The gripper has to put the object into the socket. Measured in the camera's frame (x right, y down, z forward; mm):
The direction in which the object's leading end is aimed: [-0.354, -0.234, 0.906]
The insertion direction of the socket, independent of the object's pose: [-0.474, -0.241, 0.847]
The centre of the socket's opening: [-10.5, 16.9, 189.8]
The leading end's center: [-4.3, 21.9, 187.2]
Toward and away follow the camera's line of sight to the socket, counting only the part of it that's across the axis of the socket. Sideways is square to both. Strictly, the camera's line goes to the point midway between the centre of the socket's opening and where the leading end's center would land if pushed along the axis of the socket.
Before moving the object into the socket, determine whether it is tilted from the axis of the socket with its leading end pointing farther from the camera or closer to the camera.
farther
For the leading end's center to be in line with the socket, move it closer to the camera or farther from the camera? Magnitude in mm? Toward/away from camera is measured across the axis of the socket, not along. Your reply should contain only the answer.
5.5 mm closer
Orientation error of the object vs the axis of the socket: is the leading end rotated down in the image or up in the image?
up
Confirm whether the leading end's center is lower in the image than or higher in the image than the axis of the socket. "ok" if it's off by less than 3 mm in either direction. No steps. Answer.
ok
